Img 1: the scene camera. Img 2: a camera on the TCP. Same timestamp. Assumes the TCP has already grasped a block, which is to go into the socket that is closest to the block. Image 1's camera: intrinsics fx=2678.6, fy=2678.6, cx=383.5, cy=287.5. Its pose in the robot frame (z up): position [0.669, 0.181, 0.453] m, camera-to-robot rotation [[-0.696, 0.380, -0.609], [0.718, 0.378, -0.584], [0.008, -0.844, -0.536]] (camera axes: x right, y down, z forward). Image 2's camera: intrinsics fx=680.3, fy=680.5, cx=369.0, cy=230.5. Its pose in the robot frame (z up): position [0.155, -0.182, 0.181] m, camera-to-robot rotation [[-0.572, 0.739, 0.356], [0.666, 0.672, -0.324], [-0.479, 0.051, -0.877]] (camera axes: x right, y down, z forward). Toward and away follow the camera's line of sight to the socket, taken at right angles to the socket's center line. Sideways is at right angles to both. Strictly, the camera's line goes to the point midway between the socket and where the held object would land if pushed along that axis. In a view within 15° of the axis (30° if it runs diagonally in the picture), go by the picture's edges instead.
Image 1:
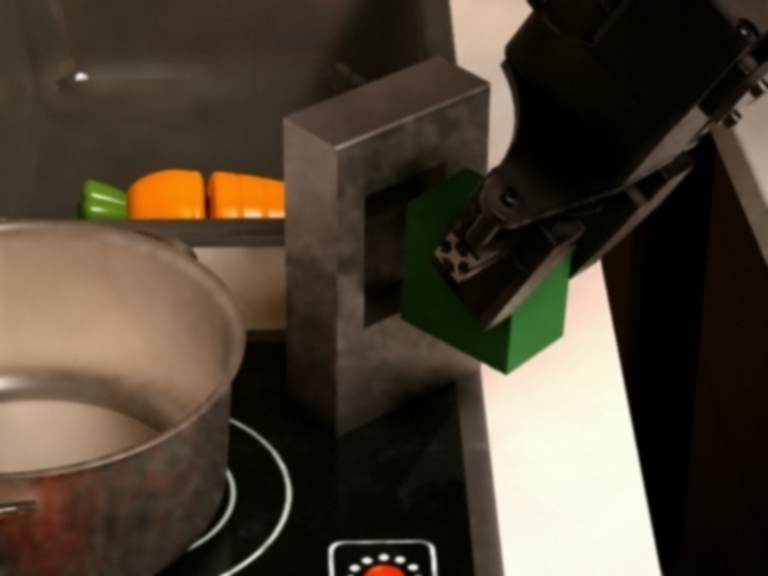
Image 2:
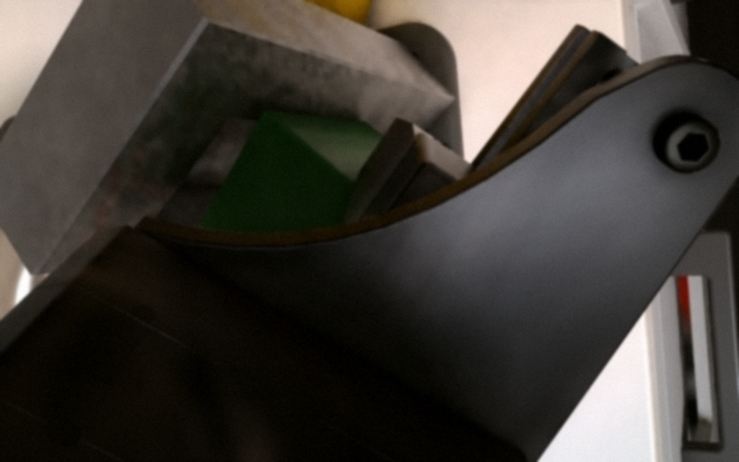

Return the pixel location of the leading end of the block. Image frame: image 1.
(432,243)
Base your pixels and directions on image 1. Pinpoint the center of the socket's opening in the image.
(404,245)
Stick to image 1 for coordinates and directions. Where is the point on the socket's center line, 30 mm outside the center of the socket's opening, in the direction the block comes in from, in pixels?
(478,290)
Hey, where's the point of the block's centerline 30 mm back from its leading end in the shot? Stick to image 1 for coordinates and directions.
(518,286)
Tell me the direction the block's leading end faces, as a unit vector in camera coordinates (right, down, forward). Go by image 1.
[-0.76, -0.40, 0.51]
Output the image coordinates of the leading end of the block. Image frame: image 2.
(289,168)
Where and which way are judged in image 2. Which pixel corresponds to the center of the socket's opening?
(258,178)
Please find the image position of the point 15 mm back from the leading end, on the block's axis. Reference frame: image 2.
(342,213)
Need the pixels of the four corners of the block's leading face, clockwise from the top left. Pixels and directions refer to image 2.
(263,108), (365,120), (308,211), (197,225)
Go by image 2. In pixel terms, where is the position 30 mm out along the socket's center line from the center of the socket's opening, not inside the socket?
(345,288)
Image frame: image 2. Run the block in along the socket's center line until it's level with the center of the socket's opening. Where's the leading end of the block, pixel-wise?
(278,154)
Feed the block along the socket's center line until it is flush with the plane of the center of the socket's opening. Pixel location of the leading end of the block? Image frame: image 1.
(423,237)
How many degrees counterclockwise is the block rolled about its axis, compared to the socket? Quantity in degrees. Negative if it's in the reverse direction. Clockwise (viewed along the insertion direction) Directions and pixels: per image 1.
0
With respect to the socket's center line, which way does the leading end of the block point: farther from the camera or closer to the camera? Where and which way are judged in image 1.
closer
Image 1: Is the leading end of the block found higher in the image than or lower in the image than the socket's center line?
higher
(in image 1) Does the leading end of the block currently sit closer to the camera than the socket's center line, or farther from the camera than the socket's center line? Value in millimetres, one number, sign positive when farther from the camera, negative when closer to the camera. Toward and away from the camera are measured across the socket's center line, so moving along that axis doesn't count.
5.3
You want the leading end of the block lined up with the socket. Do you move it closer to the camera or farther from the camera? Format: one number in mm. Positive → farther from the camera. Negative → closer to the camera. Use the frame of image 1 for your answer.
-5.3
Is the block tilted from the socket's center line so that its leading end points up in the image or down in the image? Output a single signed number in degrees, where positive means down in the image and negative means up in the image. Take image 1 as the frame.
4
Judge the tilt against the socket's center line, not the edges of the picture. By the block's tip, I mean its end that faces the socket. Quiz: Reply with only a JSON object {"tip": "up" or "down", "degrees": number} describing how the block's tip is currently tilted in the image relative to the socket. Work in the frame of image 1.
{"tip": "down", "degrees": 4}
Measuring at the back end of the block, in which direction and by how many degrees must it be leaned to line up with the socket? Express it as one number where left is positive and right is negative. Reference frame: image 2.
+9°
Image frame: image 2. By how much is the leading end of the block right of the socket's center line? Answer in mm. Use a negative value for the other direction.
6.3
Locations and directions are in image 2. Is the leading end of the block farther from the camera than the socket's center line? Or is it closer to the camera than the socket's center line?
closer
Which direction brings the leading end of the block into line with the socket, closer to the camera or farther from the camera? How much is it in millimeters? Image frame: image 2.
farther, 3.0 mm
